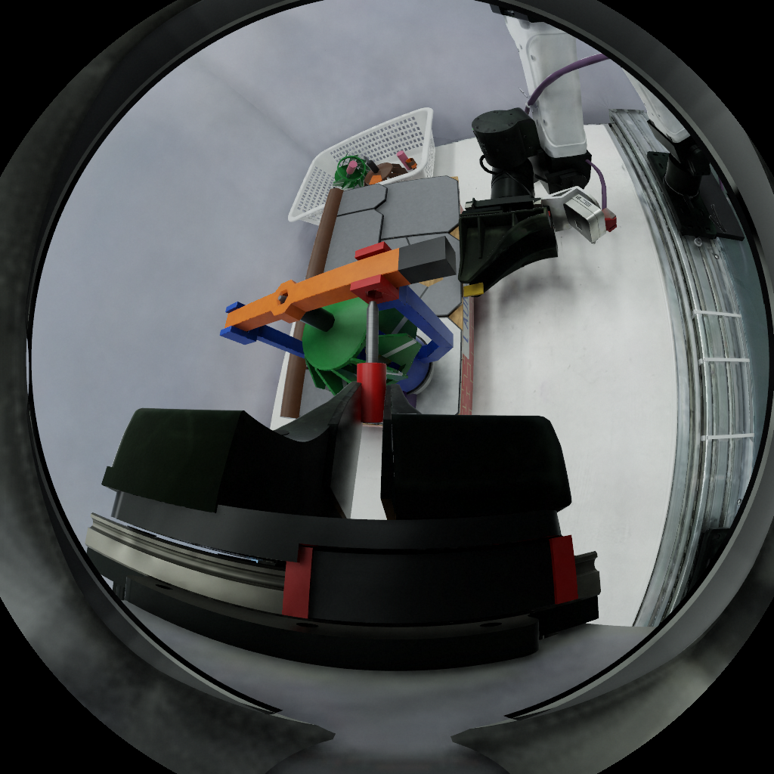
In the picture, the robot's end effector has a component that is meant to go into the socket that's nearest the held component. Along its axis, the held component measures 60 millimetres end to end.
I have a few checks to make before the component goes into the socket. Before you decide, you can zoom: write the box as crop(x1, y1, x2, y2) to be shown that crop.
crop(300, 260, 400, 360)
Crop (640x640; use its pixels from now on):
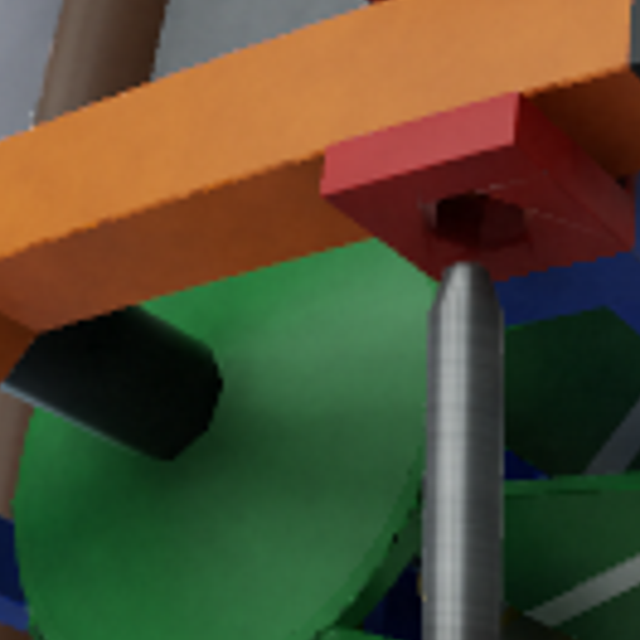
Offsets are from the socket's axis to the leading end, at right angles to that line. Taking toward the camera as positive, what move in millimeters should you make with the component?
2.2 mm
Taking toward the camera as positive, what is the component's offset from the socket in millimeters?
-2.2 mm
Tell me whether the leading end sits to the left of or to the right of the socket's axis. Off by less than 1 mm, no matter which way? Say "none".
none
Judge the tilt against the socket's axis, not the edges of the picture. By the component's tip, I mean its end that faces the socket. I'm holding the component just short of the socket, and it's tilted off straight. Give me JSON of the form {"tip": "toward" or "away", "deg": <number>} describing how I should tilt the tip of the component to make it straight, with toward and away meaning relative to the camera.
{"tip": "away", "deg": 10}
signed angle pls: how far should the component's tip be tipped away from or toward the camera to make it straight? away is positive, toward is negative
+10°
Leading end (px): [466, 267]
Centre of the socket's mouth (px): [476, 223]
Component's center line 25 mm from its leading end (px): [462, 578]
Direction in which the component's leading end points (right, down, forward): [0.01, -1.00, 0.03]
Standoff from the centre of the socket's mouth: 2.9 mm
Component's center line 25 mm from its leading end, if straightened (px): [438, 563]
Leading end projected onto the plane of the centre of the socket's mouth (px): [469, 235]
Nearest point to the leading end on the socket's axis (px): [473, 254]
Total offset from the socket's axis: 2.3 mm
